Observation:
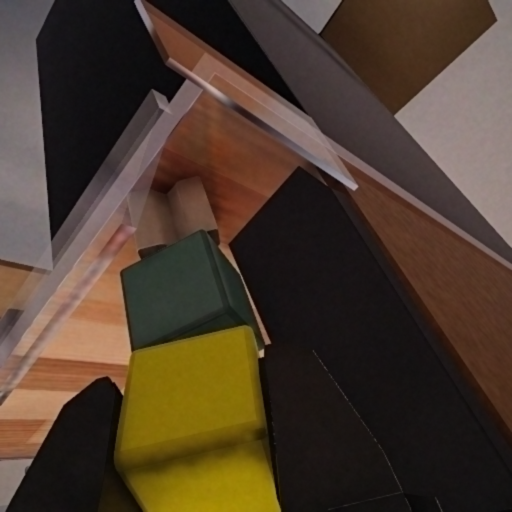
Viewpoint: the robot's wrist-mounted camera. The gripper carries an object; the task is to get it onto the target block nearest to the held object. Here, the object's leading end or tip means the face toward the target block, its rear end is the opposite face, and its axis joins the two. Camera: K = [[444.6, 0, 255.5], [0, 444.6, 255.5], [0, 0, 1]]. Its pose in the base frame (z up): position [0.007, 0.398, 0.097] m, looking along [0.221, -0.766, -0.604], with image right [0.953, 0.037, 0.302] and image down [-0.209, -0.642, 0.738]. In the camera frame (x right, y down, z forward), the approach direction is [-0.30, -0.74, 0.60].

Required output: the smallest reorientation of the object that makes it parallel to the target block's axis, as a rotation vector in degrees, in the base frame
[19, 11, 0]
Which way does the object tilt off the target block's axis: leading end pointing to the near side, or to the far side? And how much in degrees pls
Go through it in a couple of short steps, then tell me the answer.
If it were straight, the object would be seen about 70° from end-on
It's seen about 51° from end-on
Its rear end leans 70 - 51 = 19° to the near side, so its leading end points to the far side
So: Far side, 19 deg
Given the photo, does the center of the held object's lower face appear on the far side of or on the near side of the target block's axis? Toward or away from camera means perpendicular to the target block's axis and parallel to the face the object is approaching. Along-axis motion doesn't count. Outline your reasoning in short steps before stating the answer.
Leading end at [220, 417], target block at [204, 353]
Gap along the axis ≈ 17.3 mm
Pushed straight on, it lands at [205, 359]
Its miss has a component of 6.7 px to the far side
Scale that way ≈ 1.64 px/mm
Offset = 6.7 / 1.64 = 4.1 mm
So: Far side
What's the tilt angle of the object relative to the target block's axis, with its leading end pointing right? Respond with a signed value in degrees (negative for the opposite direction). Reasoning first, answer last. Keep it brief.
Leading end at [220, 417]
20 mm back along its center line: [225, 491]
If it were straight, that would be at [241, 498]
The difference has a component of 13.9 px left
At about 4.43 px/mm, that's 13.9 / 4.43 = 3.1 mm
Its rear end leans asin(3.1 / 20) = 9° that way, so its leading end points right
So: 9
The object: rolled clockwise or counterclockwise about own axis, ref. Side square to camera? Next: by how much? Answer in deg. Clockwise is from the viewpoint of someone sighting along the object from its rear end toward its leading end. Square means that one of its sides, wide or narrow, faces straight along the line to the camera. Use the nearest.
Counterclockwise, 11 deg
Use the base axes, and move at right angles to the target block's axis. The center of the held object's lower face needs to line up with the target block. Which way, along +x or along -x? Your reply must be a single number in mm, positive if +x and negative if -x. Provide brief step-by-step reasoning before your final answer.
Move right ≈ 0.4 mm, along [1.00, 0.07, 0.00]
Move to the far side ≈ -4.1 mm, along [0.07, -1.00, 0.00]
x: 0.4 × 1.0 + -4.1 × 0.07 = 0.1 mm
So: 0.1
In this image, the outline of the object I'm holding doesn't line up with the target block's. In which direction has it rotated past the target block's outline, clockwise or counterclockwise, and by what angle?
Clockwise, 14°.
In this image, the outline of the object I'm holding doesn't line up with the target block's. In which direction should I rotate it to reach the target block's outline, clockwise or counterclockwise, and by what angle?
Counterclockwise, 14°.
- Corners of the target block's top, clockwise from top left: [129, 357], [230, 308], [268, 348], [183, 389]
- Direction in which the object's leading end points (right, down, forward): [-0.12, -0.52, 0.84]
